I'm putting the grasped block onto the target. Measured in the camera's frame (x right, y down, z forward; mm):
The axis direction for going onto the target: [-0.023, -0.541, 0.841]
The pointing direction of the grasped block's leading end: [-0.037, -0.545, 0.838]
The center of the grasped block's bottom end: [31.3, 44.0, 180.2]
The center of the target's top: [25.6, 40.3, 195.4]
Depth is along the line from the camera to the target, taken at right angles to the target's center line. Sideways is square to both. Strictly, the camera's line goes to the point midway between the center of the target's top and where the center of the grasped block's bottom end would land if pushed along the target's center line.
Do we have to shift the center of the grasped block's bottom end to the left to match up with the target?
yes

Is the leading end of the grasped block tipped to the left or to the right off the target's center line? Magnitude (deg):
0.7 degrees left

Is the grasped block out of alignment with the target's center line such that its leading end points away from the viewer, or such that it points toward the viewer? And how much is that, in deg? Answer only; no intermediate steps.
0.5 degrees toward

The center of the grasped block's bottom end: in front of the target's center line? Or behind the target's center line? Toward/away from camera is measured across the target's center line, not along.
in front
